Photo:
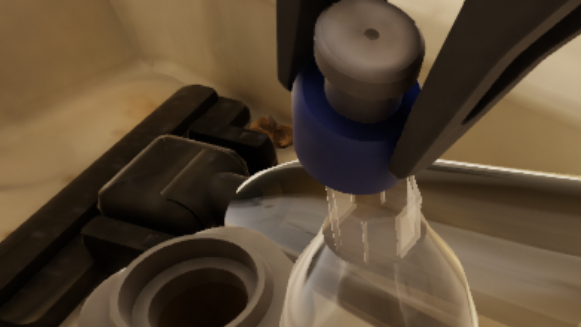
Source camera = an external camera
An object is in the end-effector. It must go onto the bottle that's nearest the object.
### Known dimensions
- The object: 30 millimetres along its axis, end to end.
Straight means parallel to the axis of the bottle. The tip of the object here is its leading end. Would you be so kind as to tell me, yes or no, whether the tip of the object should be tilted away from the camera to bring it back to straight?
No

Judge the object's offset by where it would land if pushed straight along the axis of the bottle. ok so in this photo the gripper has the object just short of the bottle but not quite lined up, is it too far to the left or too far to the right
too far to the left

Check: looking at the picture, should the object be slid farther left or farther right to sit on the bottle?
Farther right

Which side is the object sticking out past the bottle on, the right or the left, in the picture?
left

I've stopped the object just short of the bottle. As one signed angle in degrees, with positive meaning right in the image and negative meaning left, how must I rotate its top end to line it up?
-8°

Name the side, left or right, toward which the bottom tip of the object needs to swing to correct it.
right

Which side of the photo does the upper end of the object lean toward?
The right.

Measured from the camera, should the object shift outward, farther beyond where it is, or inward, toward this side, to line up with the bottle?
Inward

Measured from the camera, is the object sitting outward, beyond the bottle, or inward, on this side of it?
Outward
